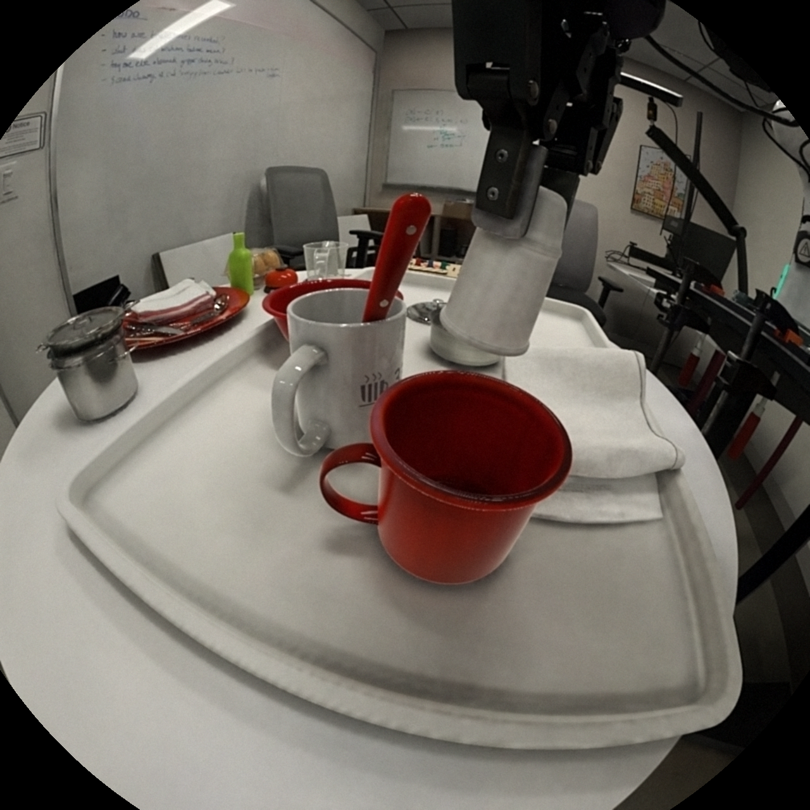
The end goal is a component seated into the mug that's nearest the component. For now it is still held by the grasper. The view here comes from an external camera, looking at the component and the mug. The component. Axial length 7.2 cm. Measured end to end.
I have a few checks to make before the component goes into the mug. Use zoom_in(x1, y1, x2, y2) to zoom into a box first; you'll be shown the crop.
zoom_in(300, 200, 670, 570)
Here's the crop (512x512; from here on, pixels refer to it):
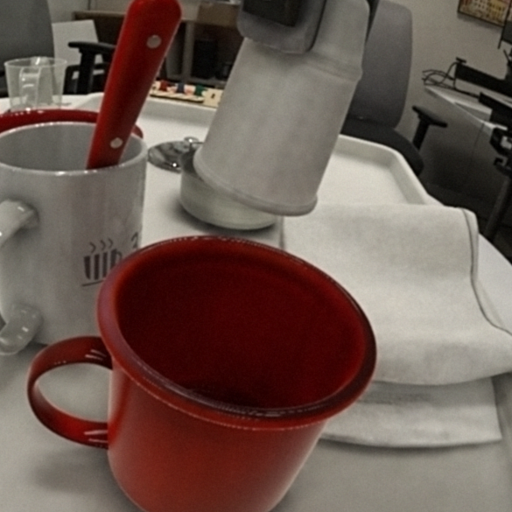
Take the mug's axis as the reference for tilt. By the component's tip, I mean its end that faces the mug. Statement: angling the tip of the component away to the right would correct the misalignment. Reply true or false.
true
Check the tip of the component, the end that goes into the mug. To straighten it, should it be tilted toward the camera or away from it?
Toward the camera
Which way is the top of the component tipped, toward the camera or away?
toward
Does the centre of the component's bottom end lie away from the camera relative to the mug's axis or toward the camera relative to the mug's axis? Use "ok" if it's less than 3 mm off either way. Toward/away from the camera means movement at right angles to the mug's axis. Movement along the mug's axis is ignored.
away
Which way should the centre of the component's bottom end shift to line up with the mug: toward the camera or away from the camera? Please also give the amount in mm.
34 mm toward
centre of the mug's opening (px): (244, 306)
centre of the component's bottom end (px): (255, 180)
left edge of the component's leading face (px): (194, 157)
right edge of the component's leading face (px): (315, 204)
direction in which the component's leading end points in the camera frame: [-0.22, 0.74, 0.63]
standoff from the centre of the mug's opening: 29 mm
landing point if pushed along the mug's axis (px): (240, 251)
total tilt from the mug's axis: 10°
